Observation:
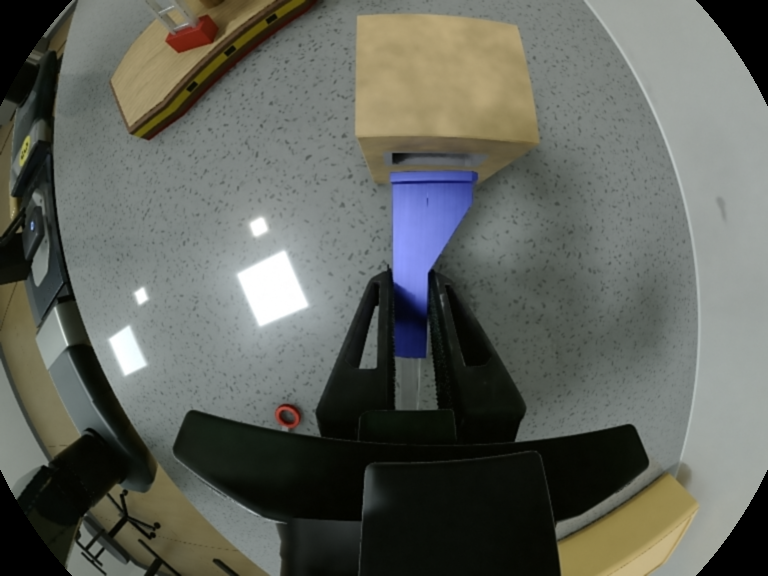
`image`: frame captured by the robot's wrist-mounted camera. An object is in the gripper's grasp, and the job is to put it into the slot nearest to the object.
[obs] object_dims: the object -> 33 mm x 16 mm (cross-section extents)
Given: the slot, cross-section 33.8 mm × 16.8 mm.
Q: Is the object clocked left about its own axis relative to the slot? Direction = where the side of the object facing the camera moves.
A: Yes
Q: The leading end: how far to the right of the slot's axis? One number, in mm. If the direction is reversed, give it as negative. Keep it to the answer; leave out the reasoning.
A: -0.2
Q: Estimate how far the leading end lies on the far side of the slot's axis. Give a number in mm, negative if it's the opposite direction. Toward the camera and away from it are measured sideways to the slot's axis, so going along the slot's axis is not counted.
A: -0.2
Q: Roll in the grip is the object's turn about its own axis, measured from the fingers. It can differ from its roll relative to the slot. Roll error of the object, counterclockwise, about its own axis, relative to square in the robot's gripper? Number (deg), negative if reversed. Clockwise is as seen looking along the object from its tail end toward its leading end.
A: 11
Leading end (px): (434, 175)
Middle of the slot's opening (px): (434, 159)
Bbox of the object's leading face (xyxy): [389, 170, 478, 180]
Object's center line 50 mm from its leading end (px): (434, 300)
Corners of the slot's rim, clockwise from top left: (391, 153), (481, 155), (470, 165), (392, 164)
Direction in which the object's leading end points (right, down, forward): [-0.01, -0.99, -0.16]
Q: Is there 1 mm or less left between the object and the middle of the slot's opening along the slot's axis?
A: No
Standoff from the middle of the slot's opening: 6.7 mm
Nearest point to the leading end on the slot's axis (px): (435, 175)
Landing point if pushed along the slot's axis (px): (434, 159)
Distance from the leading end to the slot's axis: 0.3 mm
